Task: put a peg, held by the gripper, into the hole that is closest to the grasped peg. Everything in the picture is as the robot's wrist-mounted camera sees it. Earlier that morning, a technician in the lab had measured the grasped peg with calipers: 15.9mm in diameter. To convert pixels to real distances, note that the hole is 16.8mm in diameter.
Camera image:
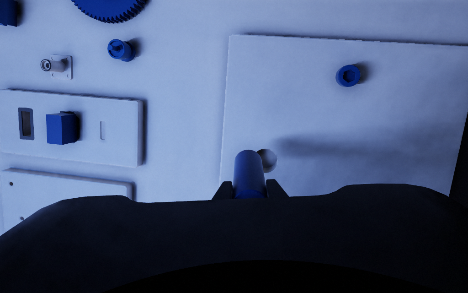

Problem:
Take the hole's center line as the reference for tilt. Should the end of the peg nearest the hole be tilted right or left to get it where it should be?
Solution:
right

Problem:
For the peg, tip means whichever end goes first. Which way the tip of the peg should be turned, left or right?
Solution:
It should be turned to the right.

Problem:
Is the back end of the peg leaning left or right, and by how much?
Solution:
Right, 6.7°

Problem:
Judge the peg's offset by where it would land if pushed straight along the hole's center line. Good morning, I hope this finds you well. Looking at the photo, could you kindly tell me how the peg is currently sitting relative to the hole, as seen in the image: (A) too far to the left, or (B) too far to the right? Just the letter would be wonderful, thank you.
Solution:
A

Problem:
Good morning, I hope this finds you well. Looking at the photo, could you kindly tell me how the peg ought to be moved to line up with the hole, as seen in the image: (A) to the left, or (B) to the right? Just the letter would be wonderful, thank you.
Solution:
B

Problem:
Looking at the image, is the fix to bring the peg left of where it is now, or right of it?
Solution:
The fix is to bring it right.

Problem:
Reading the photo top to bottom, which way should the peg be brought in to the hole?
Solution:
Toward the bottom

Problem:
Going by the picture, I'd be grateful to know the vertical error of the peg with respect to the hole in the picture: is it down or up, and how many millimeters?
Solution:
Up, 6 mm

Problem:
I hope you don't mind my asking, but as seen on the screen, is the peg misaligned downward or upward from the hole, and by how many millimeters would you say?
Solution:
Upward, 6 mm

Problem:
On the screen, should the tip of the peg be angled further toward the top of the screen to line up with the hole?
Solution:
No

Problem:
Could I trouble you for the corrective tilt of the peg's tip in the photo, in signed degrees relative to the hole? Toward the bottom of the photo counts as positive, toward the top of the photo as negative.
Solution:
+9.3°

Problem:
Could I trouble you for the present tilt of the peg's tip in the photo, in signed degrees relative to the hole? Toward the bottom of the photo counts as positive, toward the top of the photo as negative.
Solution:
-9.3°
